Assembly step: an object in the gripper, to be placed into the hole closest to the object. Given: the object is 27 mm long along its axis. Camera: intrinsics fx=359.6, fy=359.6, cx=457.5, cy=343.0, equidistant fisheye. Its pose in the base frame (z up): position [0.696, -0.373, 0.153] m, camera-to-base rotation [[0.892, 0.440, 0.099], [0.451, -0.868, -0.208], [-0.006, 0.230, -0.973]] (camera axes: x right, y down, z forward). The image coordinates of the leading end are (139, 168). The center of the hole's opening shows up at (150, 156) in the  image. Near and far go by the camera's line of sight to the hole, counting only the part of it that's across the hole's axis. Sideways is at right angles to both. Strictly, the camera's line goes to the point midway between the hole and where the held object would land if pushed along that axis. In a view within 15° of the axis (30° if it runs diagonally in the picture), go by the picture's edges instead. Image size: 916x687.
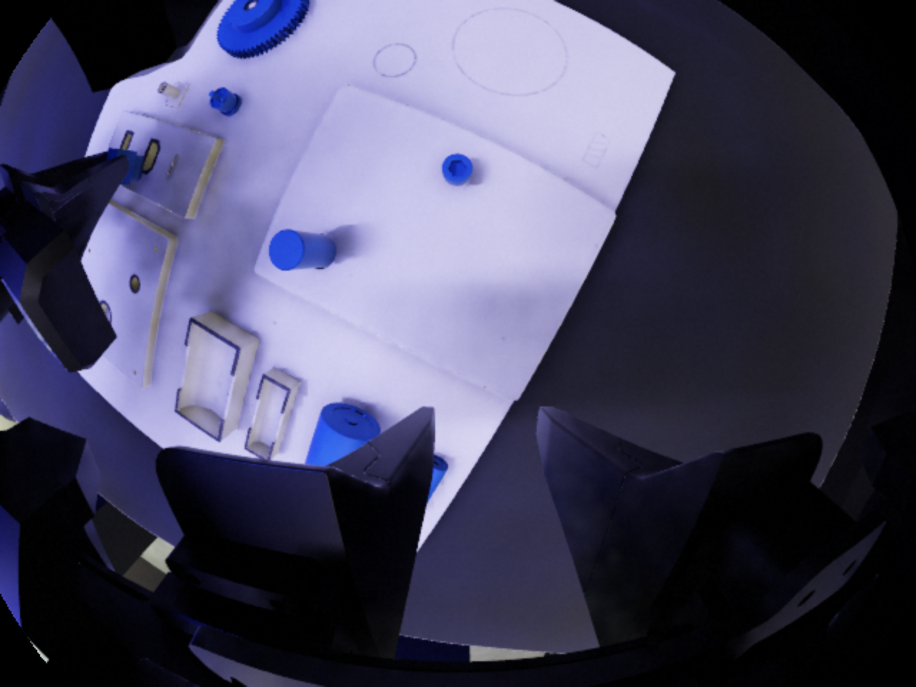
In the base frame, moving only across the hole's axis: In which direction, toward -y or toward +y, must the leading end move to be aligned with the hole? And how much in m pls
0.009 m +y
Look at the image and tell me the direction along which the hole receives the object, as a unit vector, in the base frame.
[0.00, 0.00, -1.00]
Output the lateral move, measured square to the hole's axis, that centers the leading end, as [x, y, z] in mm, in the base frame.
[0.0, 8.7, 0.0]
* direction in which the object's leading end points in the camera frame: [0.03, -0.29, 0.96]
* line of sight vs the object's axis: 53°
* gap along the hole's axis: 0.005 m
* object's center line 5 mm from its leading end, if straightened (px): (134, 167)
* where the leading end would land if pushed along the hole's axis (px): (145, 169)
